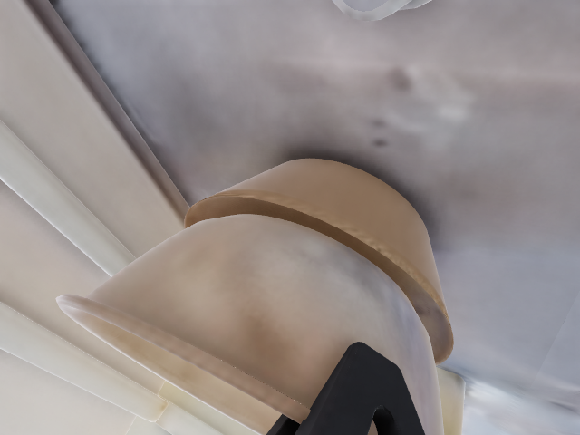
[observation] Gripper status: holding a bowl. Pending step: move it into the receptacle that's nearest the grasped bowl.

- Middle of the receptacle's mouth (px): [305, 293]
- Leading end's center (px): [304, 287]
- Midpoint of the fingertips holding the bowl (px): [362, 359]
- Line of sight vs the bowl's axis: 67 deg
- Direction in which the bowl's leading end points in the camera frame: [0.43, -0.74, 0.52]
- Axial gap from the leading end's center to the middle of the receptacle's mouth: 3.0 mm
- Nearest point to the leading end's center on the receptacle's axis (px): [302, 298]
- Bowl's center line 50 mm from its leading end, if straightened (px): [248, 396]
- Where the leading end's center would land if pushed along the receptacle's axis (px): [307, 282]

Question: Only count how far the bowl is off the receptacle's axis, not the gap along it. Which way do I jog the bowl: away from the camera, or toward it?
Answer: away

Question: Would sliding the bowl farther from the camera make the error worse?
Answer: No

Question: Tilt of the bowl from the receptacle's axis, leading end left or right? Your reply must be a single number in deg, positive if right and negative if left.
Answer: -1
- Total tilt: 1 deg
